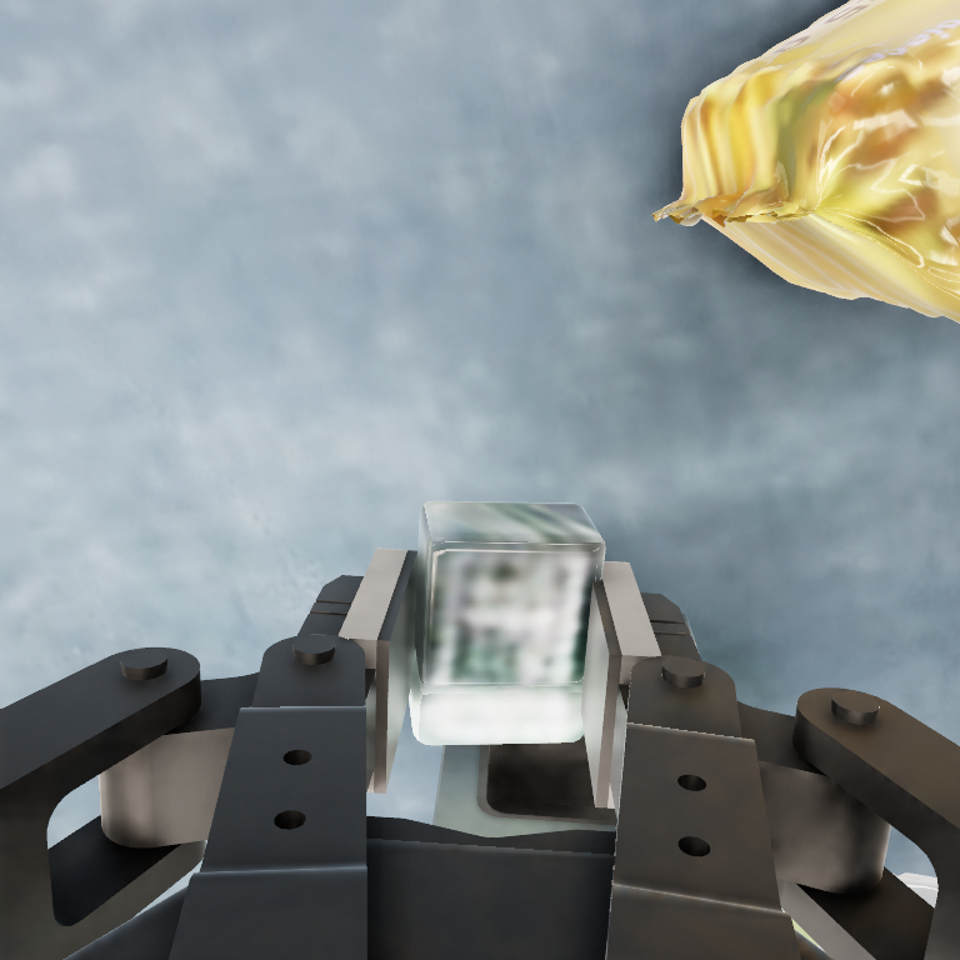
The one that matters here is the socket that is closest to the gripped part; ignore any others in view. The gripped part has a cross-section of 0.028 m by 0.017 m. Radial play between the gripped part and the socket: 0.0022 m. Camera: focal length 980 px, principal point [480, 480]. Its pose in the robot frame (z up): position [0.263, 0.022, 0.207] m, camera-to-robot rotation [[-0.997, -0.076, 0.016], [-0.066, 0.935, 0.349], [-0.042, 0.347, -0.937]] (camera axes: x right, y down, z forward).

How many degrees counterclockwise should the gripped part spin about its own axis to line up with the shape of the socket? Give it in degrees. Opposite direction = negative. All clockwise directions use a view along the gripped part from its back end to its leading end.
-10
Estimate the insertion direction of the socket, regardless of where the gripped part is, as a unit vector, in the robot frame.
[-0.02, 1.00, 0.00]
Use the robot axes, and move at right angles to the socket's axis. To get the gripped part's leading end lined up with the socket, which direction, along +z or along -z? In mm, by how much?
-z, 2 mm
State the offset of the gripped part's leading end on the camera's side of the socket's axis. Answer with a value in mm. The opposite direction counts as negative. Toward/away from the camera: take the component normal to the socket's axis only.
3
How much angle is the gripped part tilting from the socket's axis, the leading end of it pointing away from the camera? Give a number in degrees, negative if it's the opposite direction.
0
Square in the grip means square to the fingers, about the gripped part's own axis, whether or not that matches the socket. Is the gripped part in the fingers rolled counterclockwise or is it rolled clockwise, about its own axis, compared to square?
counterclockwise
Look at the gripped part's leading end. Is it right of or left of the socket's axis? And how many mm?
left, 16 mm
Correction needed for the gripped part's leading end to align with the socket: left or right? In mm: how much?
right, 16 mm
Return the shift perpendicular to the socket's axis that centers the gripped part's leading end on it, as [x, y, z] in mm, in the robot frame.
[-15.7, -0.3, -1.9]
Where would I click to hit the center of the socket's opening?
[582, 776]
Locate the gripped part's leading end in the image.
[493, 720]
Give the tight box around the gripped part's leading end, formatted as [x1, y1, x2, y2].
[408, 692, 585, 752]
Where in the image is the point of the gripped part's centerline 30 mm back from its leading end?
[508, 554]
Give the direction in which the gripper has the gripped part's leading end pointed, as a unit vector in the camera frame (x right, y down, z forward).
[-0.07, 0.94, 0.34]
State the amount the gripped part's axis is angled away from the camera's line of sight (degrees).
56°
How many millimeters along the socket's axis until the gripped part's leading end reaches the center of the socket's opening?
11 mm
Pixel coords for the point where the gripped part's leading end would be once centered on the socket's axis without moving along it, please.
[588, 720]
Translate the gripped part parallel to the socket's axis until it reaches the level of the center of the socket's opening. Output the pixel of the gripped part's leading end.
[490, 777]
